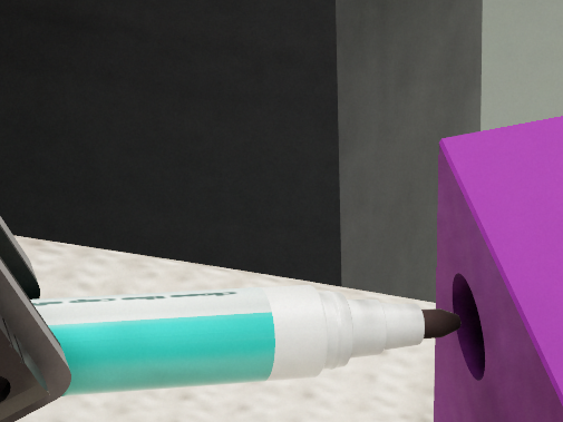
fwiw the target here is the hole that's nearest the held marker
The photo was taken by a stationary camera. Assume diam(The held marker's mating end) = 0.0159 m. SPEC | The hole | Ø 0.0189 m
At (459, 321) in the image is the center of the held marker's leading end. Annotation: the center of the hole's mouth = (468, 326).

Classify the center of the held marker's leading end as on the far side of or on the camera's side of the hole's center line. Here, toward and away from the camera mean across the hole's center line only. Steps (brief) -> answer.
Leading end at (459, 321), hole at (468, 326)
Gap along the axis ≈ 1.7 mm
Pushed straight in, it lands at (468, 319)
Its miss has a component of 1.7 px towards the camera
Scale that way ≈ 1.34 px/mm
Offset = 1.7 / 1.34 = 1.3 mm
Answer: camera's side
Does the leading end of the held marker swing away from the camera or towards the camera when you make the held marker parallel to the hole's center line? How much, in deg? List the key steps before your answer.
If it were straight, the held marker would be seen about 77° from end-on
It's seen about 69° from end-on
Its rear end leans 77 - 69 = 8° towards the camera, so its leading end points away from the camera
Answer: towards, 8°
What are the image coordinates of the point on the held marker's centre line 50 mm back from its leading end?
(181, 339)
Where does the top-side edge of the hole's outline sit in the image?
(457, 273)
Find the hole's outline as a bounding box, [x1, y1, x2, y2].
[452, 273, 485, 380]
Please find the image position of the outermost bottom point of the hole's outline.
(479, 380)
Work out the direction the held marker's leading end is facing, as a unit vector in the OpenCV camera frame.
[0.94, -0.04, 0.34]
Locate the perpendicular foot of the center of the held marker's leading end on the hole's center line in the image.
(459, 328)
